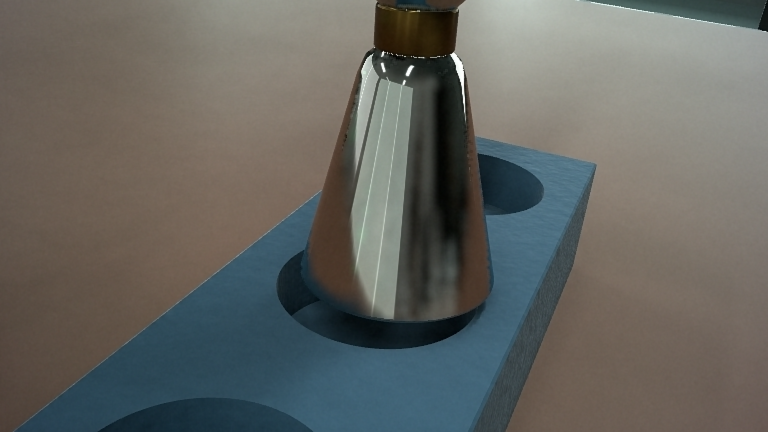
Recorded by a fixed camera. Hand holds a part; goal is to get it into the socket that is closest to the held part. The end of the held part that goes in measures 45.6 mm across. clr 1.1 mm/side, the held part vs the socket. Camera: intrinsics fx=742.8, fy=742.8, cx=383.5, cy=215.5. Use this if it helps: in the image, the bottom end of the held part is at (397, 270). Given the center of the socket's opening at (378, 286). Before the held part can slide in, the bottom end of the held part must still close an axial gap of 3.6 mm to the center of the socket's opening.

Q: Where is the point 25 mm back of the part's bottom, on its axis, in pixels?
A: (404, 172)

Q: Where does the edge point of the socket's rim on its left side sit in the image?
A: (278, 275)

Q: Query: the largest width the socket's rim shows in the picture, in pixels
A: 203

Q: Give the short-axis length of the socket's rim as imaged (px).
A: 111

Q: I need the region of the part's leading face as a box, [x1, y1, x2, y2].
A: [301, 229, 493, 322]

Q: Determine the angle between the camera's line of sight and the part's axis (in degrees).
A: 62

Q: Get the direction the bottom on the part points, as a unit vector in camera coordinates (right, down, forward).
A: [-0.06, 0.91, 0.41]

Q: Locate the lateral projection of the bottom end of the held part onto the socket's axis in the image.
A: (379, 273)

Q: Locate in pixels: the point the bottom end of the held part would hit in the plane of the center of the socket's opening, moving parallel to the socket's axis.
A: (395, 283)

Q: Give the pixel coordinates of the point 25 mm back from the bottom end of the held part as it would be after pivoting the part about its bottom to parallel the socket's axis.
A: (407, 174)

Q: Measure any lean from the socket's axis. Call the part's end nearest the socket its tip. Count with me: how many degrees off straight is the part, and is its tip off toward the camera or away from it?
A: 3 degrees, toward the camera.

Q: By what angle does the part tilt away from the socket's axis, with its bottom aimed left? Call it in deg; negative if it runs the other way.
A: -2

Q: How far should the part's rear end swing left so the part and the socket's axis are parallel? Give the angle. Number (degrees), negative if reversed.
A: -2

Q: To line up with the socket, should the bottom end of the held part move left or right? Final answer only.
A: left

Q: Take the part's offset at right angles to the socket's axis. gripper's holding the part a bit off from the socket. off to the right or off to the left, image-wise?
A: to the right

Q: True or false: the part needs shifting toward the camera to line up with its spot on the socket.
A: True

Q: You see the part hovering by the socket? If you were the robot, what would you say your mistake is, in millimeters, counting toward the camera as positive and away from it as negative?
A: -2.0 mm

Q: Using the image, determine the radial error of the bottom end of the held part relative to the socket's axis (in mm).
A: 4.6
